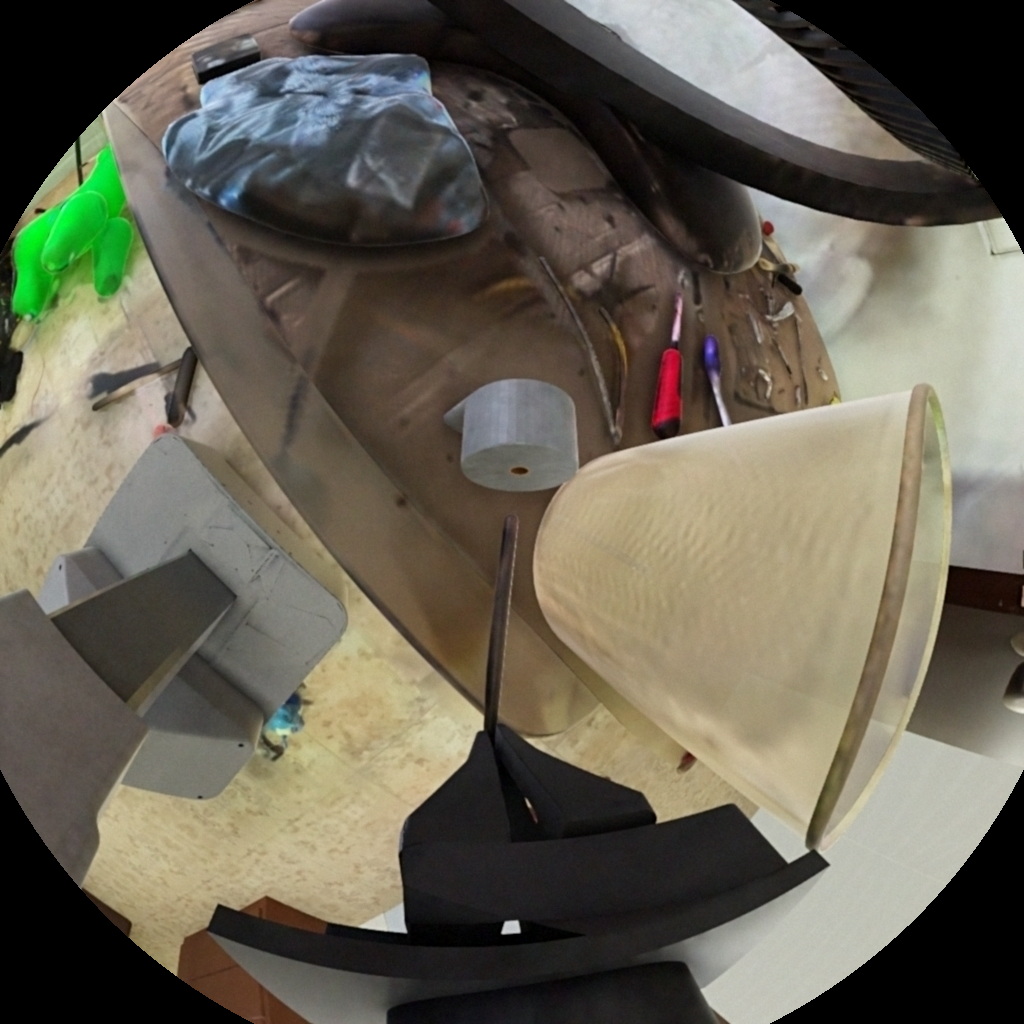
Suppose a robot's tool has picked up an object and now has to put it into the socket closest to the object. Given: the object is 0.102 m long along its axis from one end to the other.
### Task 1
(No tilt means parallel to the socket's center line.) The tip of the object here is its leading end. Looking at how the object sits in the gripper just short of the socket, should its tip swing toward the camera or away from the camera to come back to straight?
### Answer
Its tip should swing 14° away from the camera.

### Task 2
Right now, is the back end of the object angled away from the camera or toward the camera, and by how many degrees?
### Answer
Away from the camera, 14 degrees

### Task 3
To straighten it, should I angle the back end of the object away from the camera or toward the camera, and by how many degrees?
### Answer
Toward the camera, 14 degrees

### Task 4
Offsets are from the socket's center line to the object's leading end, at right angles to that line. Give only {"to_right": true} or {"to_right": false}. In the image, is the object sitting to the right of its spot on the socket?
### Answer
{"to_right": false}

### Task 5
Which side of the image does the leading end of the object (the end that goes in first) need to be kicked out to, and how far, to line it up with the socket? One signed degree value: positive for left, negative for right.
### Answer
5°

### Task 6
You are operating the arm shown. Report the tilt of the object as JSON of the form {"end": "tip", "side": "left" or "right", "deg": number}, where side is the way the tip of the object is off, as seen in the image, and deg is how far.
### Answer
{"end": "tip", "side": "right", "deg": 5}

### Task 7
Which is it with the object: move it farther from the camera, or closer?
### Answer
Move it closer to the camera, 1.6 mm.
